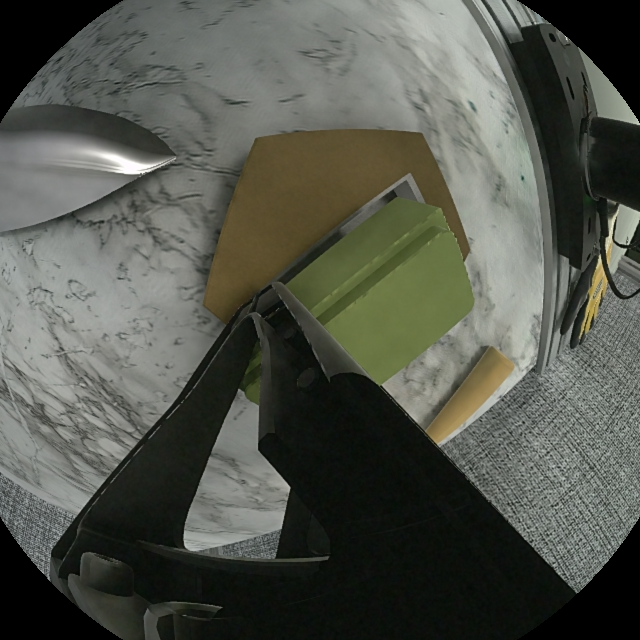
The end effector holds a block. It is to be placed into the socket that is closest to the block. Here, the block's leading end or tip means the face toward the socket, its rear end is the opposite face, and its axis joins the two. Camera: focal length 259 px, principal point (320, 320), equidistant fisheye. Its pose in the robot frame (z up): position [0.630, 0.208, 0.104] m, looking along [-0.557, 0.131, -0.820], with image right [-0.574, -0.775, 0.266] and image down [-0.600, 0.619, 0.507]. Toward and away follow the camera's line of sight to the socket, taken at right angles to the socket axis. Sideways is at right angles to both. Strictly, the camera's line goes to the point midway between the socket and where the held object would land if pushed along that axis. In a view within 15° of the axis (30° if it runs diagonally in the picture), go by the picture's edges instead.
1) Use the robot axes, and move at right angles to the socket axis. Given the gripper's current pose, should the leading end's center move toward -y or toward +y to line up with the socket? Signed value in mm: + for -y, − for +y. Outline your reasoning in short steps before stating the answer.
Move to the right ≈ 11.7 mm, along [0.09, -1.00, 0.00]
Move further from the camera ≈ 4.7 mm, along [-1.00, -0.09, 0.00]
y: 11.7 × -1.0 + 4.7 × -0.09 = -12.1 mm
Final answer: 12.1
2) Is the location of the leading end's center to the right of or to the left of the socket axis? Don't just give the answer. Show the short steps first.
Leading end at (340, 302), socket at (359, 269)
Gap along the axis ≈ 14.0 mm
Pushed straight in, it lands at (327, 283)
Its miss has a component of 33.4 px to the left
Scale that way ≈ 2.86 px/mm
Offset = 33.4 / 2.86 = 11.7 mm
Final answer: Left
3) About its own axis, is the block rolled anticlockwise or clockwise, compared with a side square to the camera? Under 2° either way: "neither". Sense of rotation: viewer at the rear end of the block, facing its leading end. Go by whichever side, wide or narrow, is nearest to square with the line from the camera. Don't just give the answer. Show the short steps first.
Across its leading end, its midline runs from (263, 363) to (419, 238)
Square to the camera, that would run from (259, 361) to (421, 243)
So it's rolled about 3° anticlockwise
Final answer: Anticlockwise
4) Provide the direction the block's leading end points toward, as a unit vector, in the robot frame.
[0.01, 0.00, -1.00]
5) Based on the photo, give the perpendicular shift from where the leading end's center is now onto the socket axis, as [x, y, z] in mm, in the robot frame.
[-3.7, -12.0, 0.0]
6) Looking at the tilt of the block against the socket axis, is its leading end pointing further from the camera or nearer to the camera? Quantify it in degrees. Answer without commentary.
Nearer, 1°
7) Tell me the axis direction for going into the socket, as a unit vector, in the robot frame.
[0.00, 0.00, -1.00]
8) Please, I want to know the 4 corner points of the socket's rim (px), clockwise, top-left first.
(257, 296), (406, 179), (440, 251), (315, 350)
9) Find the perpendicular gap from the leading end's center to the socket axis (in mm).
12.6 mm
